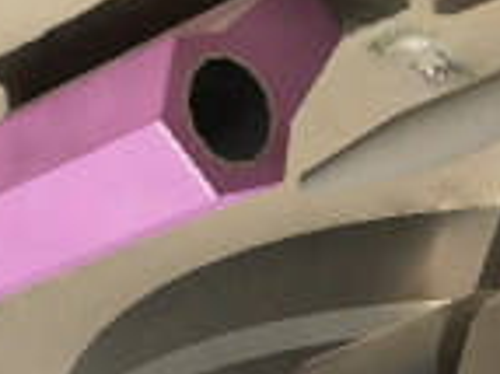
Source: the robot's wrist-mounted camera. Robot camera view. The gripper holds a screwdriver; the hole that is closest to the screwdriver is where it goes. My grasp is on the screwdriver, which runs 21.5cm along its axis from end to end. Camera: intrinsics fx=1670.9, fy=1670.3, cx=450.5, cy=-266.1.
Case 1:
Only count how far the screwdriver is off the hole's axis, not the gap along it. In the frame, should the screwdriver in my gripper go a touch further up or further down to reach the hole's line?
up
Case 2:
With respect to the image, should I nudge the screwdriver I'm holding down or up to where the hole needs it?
up
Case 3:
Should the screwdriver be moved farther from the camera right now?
No
